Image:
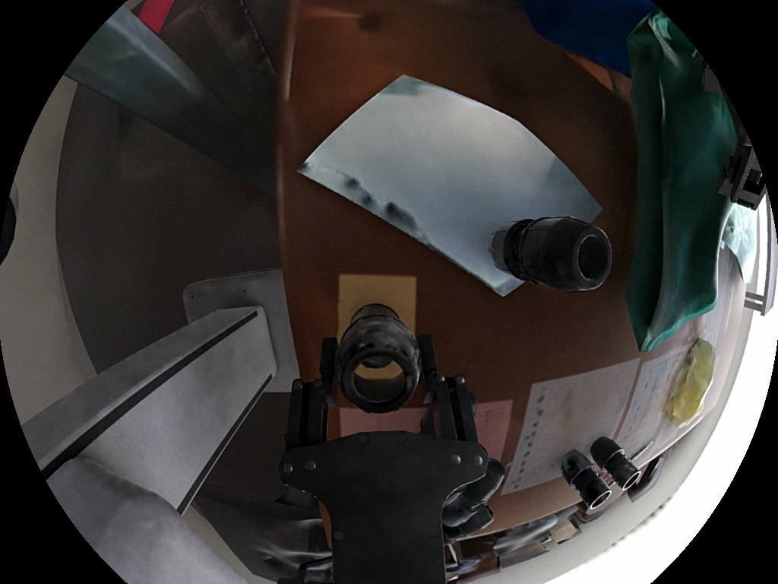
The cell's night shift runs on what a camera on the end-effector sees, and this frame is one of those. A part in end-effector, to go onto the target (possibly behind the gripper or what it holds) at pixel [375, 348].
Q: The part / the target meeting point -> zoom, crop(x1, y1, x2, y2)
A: crop(300, 270, 500, 470)
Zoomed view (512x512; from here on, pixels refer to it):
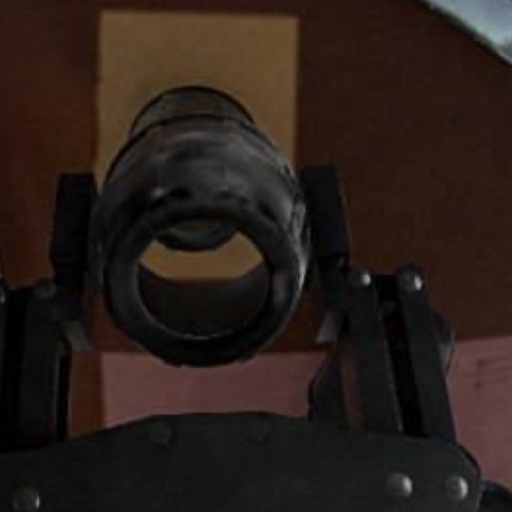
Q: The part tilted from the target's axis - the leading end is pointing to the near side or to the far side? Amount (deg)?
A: far side, 6°
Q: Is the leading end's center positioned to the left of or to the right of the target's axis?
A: right
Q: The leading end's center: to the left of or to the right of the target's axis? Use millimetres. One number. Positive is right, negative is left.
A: 2
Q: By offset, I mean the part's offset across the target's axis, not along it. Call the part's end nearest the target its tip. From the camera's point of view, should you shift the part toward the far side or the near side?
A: The far side
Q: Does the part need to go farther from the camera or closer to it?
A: Farther from the camera, by 12 mm.
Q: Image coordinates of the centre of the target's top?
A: [192, 201]
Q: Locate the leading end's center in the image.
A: [200, 208]
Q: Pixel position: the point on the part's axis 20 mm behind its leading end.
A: [200, 236]
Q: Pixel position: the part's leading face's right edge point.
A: [299, 209]
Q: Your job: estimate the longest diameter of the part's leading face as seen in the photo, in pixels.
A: 197 px
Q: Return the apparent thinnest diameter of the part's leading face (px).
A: 186 px
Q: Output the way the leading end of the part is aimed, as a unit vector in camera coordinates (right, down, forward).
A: [-0.04, -0.08, 1.00]
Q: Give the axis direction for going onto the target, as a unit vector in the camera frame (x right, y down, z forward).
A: [-0.04, -0.19, 0.98]
